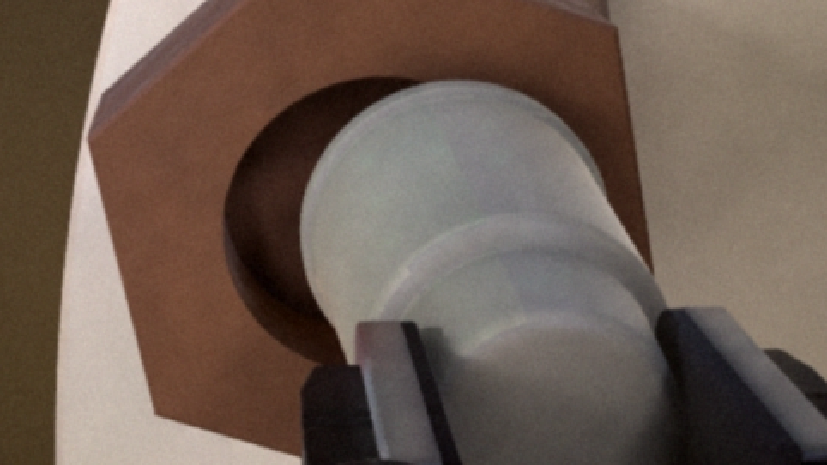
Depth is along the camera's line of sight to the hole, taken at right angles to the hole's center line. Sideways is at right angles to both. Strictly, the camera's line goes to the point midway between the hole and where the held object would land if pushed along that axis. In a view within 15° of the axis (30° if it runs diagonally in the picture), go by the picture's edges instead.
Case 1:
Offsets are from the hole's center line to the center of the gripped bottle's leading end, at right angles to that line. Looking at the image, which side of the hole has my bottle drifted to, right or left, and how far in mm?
Right, 10.5 mm
